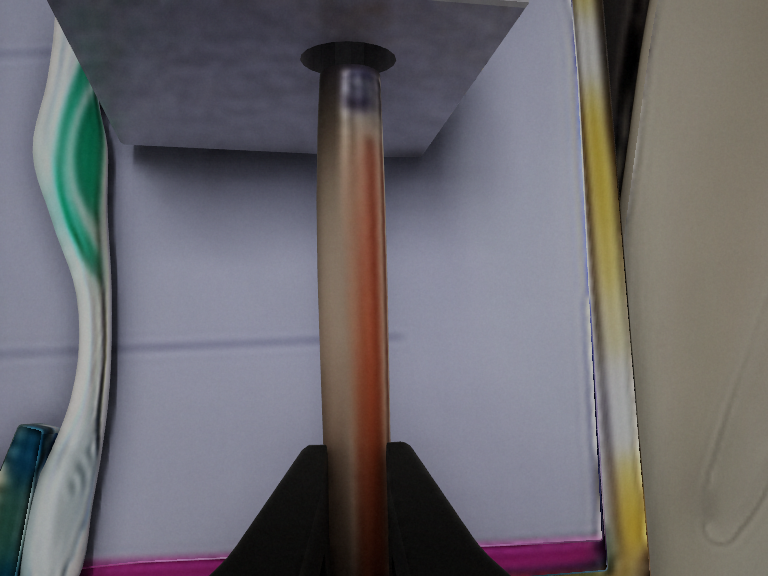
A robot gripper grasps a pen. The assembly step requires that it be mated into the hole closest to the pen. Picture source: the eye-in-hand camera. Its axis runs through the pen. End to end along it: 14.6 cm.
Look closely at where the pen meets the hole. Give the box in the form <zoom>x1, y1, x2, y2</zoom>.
<zoom>130, 0, 460, 330</zoom>
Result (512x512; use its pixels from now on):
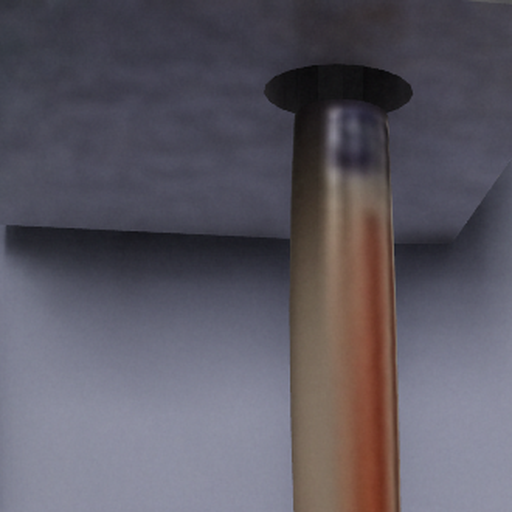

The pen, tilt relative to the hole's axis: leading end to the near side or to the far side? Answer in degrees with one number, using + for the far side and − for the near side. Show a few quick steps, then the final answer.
Leading end at x=341, y=116
30 mm back along its center line: x=346, y=413
If it were straight, that would be at x=338, y=414
The difference has a component of 0.8 px to the near side
At about 1.67 px/mm, that's 0.8 / 1.67 = 0.5 mm
Its tail end leans asin(0.5 / 30) = 1° that way, so its leading end points to the far side
Final answer: 1

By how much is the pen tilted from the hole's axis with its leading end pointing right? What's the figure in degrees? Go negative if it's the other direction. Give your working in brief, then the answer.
Leading end at x=341, y=116
30 mm back along its center line: x=346, y=413
If it were straight, that would be at x=338, y=414
The difference has a component of 7.8 px right
At about 10.43 px/mm, that's 7.8 / 10.43 = 0.7 mm
Its tail end leans asin(0.7 / 30) = 1° that way, so its leading end points left
Final answer: -1

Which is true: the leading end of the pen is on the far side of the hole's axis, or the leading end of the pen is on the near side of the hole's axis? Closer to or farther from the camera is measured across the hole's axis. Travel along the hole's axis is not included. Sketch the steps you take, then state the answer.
Leading end at x=341, y=116, hole at x=338, y=93
Gap along the axis ≈ 3.2 mm
Pushed straight in, it lands at x=341, y=85
Its miss has a component of 7.7 px to the near side
Scale that way ≈ 4.14 px/mm
Offset = 7.7 / 4.14 = 1.9 mm
Final answer: near side
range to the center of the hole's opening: 13.2 cm
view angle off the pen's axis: 67 deg
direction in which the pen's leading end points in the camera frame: [-0.02, -0.99, 0.15]
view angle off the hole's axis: 67 deg
